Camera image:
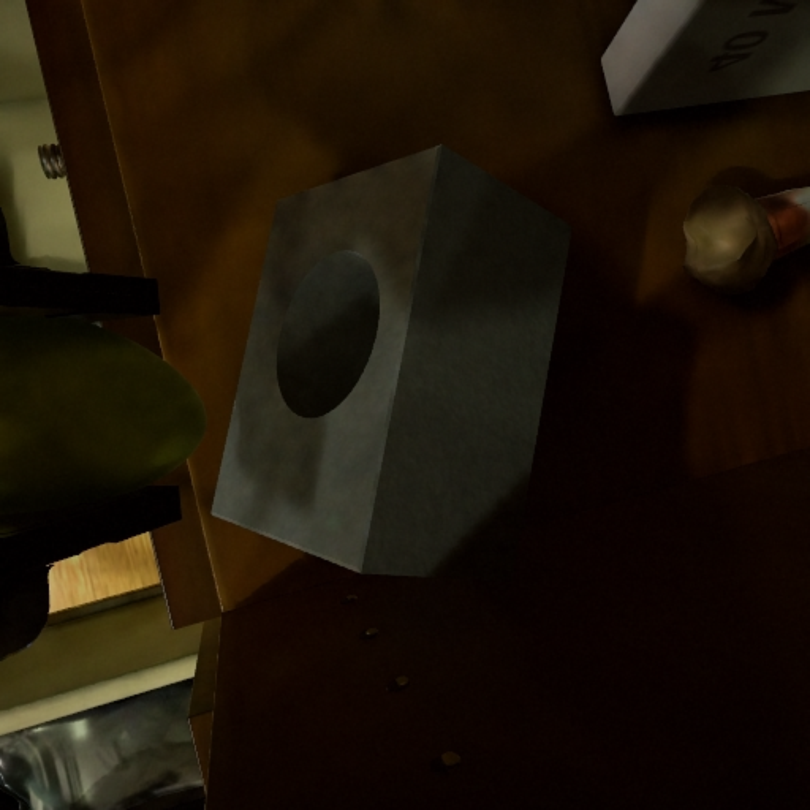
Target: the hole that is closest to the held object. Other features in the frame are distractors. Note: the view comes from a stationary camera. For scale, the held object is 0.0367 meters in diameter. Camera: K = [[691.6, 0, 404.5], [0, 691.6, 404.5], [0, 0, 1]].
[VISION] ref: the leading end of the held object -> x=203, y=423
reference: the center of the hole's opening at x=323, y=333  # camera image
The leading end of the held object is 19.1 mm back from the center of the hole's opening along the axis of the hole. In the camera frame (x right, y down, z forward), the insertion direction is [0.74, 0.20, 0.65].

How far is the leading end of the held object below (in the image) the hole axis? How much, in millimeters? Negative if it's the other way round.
25.4
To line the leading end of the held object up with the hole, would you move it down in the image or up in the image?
up
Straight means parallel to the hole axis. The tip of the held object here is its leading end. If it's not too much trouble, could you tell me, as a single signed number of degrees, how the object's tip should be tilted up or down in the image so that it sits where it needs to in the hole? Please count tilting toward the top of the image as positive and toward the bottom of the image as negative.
-8°
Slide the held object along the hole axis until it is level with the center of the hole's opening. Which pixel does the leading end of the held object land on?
x=280, y=438
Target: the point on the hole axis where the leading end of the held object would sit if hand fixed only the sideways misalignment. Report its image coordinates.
x=248, y=308
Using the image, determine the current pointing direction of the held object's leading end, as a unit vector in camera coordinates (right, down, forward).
[0.76, 0.07, 0.65]
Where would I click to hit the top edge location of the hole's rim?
x=345, y=250
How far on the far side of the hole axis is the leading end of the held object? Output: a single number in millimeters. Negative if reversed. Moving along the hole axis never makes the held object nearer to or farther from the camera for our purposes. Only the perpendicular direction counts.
6.8
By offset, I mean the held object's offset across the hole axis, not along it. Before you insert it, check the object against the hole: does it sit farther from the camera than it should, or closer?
Farther
